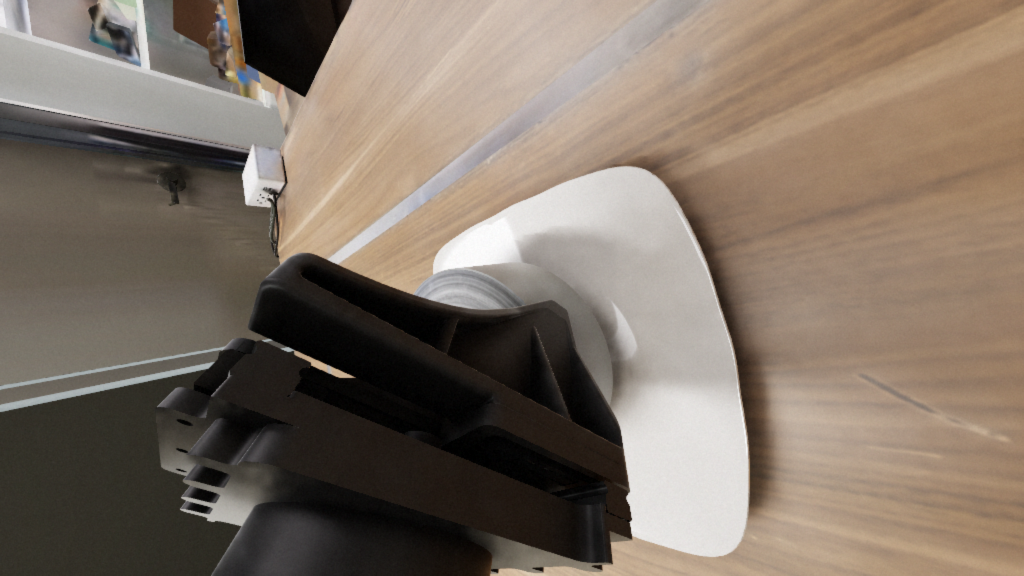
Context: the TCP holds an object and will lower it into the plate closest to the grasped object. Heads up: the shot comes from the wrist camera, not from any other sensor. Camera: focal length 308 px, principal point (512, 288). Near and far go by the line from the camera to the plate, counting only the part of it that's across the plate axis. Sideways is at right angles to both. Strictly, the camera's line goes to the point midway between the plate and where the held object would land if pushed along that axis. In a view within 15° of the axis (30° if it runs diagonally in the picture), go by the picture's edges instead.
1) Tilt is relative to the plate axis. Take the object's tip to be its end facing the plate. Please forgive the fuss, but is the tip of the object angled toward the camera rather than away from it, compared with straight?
No
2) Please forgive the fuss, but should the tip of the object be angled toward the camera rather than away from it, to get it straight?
Yes
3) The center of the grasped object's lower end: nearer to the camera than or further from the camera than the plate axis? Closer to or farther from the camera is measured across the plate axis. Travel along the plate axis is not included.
Further
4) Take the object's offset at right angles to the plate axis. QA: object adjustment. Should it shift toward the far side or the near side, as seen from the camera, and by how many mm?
Near side, 17.5 mm
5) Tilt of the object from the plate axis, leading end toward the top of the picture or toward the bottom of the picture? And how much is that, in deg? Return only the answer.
Up, 3°
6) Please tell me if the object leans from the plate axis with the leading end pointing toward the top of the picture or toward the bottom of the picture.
Up
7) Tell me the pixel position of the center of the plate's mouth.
(543, 356)
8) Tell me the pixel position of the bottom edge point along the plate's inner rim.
(613, 519)
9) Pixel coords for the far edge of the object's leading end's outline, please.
(463, 382)
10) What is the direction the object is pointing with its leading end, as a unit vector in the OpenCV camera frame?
[0.61, -0.13, 0.78]
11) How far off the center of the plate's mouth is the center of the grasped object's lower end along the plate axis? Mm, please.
4.8 mm
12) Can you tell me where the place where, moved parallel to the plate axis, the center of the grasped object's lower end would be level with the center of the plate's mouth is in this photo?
(522, 356)
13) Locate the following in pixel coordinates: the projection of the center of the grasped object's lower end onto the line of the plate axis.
(539, 358)
